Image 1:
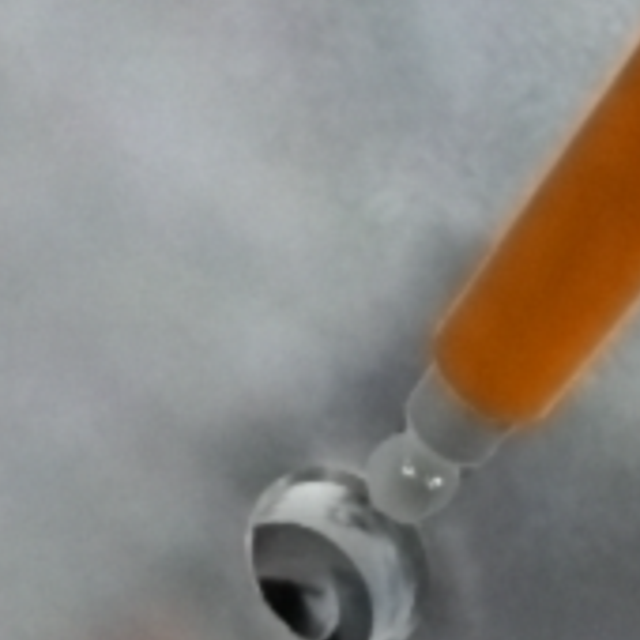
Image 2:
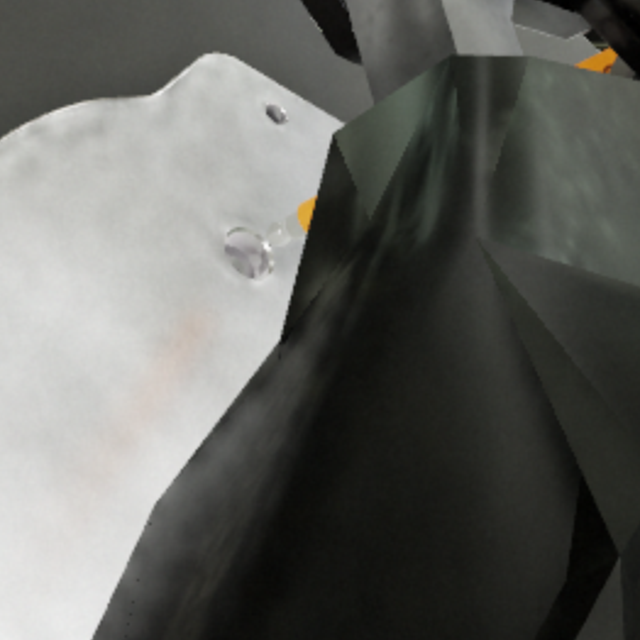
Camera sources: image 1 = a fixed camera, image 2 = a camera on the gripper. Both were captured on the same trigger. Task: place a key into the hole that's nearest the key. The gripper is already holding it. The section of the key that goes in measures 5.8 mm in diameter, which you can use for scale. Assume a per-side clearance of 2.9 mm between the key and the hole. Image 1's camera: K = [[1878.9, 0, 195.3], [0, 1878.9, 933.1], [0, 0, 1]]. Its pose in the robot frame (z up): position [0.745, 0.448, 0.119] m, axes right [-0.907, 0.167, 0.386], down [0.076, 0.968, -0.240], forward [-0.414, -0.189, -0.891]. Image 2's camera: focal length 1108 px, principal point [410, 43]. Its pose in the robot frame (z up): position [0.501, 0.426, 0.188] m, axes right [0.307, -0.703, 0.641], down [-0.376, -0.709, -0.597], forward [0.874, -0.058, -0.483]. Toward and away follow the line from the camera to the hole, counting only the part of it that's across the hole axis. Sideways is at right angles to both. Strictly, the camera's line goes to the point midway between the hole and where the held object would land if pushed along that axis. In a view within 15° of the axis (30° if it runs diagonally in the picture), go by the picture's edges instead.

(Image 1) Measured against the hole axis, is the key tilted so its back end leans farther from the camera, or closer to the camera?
farther
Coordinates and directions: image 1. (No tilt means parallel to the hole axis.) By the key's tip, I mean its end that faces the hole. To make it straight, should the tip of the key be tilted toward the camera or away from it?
The tip should be tilted 9° away from the camera.
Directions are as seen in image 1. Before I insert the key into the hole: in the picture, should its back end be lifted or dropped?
Dropped
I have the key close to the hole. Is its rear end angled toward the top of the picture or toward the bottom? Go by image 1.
Top
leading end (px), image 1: [395, 497]
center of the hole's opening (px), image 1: [339, 561]
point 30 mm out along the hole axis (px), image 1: [611, 312]
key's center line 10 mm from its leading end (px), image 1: [479, 387]
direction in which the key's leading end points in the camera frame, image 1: [-0.39, 0.43, 0.82]
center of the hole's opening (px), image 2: [249, 253]
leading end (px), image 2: [272, 237]
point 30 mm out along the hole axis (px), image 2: [332, 179]
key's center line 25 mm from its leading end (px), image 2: [356, 195]
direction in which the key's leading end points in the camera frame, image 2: [-0.75, 0.43, 0.50]
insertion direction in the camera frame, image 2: [-0.64, 0.60, 0.48]
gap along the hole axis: 8 mm
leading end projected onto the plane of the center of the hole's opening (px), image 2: [251, 255]
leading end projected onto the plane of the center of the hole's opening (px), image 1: [337, 551]
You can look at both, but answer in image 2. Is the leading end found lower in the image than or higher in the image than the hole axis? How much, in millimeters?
1 mm lower
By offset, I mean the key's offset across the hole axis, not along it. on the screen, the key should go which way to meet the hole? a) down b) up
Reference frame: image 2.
b
